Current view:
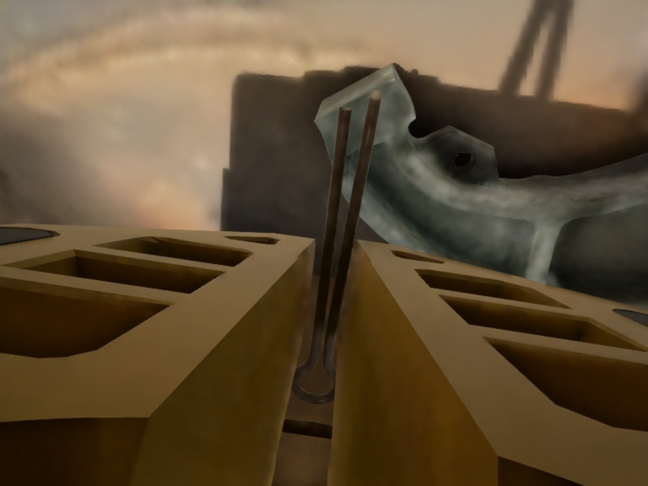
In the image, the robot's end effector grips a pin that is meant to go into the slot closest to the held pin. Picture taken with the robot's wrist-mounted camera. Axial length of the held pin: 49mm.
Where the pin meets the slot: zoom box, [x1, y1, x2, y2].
[140, 196, 430, 486]
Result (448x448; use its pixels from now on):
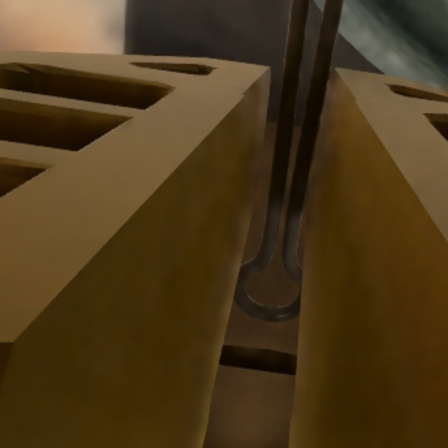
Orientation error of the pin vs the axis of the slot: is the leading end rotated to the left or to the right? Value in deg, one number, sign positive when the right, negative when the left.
-1
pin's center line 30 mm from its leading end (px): x=307, y=57
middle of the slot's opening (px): x=258, y=359
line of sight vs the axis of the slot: 43°
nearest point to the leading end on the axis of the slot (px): x=266, y=300
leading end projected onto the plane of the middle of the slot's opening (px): x=259, y=379
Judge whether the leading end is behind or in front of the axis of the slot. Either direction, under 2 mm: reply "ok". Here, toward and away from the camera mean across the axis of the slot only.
in front
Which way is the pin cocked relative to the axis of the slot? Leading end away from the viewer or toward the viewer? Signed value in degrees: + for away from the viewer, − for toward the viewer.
0
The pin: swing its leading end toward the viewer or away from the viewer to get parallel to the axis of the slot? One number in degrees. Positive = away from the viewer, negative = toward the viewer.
0
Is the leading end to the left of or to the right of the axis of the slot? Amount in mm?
right, 0.3 mm
